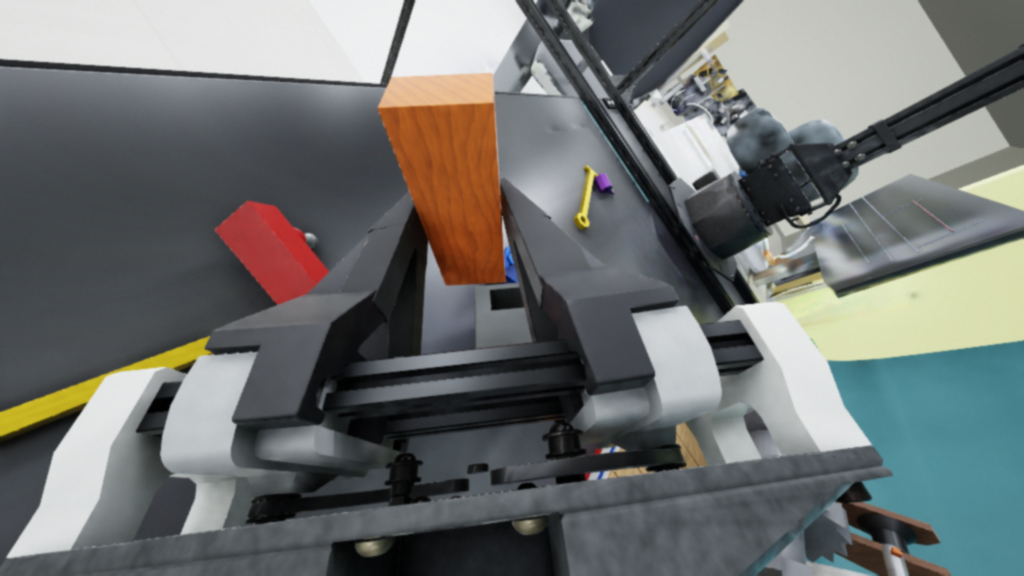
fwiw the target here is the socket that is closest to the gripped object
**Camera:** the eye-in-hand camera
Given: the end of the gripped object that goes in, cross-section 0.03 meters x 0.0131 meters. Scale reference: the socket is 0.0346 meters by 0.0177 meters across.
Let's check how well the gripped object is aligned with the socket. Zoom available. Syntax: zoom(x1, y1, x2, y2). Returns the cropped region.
zoom(180, 80, 640, 540)
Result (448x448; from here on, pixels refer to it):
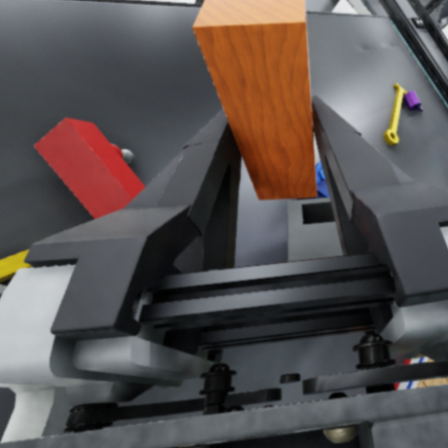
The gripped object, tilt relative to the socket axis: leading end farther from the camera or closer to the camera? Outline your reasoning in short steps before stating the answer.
If it were straight, the gripped object would be seen about 46° from end-on
It's seen about 38° from end-on
Its tail end leans 46 - 38 = 8° closer to the camera, so its leading end points farther from the camera
Final answer: farther
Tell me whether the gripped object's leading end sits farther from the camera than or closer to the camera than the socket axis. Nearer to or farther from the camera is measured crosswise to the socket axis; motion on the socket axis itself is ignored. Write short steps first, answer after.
Leading end at (288, 192), socket at (328, 211)
Gap along the axis ≈ 36.6 mm
Pushed straight in, it lands at (295, 234)
Its miss has a component of 19.6 px closer to the camera
Scale that way ≈ 1.21 px/mm
Offset = 19.6 / 1.21 = 16.2 mm
Final answer: closer
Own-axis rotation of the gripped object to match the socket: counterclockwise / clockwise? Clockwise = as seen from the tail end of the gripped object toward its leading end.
counterclockwise
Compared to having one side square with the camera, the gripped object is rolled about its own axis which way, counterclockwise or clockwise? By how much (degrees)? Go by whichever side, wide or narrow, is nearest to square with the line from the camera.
10 degrees clockwise
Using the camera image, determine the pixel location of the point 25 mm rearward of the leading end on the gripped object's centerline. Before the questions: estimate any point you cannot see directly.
(281, 158)
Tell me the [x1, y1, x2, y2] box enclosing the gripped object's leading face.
[258, 183, 317, 201]
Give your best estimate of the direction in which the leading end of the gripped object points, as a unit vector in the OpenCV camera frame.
[0.02, 0.57, 0.82]
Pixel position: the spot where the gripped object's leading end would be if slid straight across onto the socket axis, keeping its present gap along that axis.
(327, 168)
